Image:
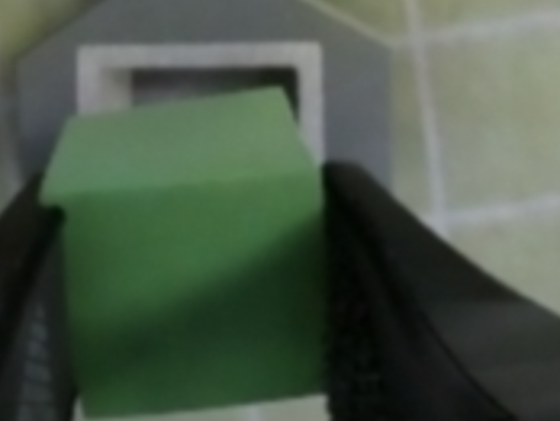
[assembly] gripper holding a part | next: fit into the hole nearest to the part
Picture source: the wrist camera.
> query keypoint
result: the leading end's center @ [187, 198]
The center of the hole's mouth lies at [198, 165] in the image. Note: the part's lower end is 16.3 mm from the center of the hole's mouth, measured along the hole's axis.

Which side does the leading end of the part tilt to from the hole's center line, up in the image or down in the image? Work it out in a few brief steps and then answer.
Leading end at [187, 198]
30 mm back along its center line: [193, 286]
If it were straight, that would be at [138, 257]
The difference has a component of 27.7 px down in the image
At about 7.09 px/mm, that's 27.7 / 7.09 = 3.9 mm
Its tail end leans asin(3.9 / 30) = 7° that way, so its leading end points up in the image
Answer: Up

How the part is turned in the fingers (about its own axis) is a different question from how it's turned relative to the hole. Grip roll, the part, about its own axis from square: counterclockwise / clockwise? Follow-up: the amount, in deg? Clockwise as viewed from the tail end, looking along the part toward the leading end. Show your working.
Across its leading end, its midline runs from [81, 212] to [293, 183]
Square in the fingers, that would run from [80, 200] to [293, 195]
So it's rolled about 7° counterclockwise
Answer: Counterclockwise, 7°

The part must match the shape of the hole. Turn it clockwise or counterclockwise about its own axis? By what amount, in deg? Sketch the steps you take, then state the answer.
Across its leading end, its midline runs from [81, 212] to [293, 183]
Matched to the hole, that would run from [80, 204] to [294, 191]
So it's rolled about 5° counterclockwise
Answer: Clockwise, 5°

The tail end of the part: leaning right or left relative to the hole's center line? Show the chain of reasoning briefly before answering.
Leading end at [187, 198]
30 mm back along its center line: [193, 286]
If it were straight, that would be at [138, 257]
The difference has a component of 53.5 px right
At about 7.46 px/mm, that's 53.5 / 7.46 = 7.2 mm
Its tail end leans asin(7.2 / 30) = 14° that way, so its leading end points left
Answer: Right

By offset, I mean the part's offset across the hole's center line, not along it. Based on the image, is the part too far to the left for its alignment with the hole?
No

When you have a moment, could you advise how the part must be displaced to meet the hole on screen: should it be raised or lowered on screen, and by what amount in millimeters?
Raised, 1.8 mm

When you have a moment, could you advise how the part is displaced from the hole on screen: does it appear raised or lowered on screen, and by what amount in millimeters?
Lowered, 1.8 mm

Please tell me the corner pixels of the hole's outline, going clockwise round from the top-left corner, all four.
[94, 67], [299, 64], [302, 261], [105, 255]

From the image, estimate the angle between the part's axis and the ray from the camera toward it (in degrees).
23°

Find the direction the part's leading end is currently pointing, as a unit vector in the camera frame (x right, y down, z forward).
[-0.02, -0.23, 0.97]

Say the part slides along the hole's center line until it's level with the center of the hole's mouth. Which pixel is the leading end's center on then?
[206, 175]
